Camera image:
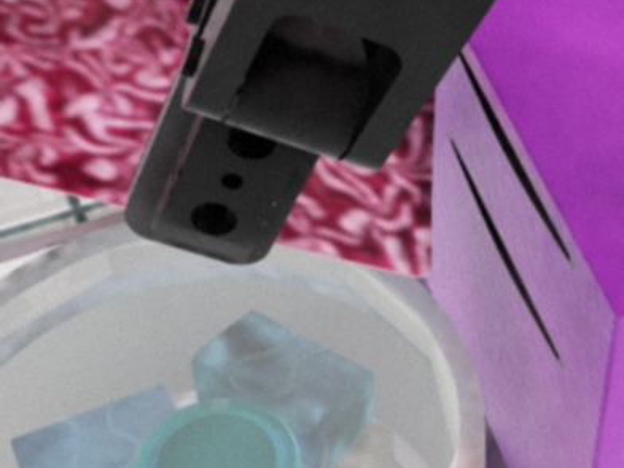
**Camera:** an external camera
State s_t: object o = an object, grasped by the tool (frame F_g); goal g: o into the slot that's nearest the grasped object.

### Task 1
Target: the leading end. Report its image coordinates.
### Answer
(433, 165)

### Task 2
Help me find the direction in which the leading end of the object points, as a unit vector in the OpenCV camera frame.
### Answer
[0.94, 0.23, 0.25]

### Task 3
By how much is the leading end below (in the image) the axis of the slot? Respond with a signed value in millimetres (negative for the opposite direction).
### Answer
0.4

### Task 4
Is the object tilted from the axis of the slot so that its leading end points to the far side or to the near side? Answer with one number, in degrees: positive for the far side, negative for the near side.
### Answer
0

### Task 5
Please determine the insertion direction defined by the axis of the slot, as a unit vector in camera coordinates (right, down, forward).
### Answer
[0.93, -0.23, 0.27]

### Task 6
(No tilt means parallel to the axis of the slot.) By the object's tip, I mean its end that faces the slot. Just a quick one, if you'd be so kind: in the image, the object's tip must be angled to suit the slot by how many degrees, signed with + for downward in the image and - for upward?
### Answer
-27°

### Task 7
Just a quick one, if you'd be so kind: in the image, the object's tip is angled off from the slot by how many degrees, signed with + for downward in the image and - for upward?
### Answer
+27°

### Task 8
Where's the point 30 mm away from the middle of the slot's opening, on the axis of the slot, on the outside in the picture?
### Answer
(343, 185)

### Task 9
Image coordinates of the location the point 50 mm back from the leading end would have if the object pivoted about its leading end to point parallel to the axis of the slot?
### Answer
(146, 234)

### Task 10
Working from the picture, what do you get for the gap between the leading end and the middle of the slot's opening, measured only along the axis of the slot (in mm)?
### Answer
13.7 mm

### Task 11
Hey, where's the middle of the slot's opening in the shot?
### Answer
(506, 146)

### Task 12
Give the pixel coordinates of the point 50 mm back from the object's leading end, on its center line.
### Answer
(146, 94)

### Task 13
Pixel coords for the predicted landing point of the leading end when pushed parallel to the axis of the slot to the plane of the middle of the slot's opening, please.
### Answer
(507, 148)
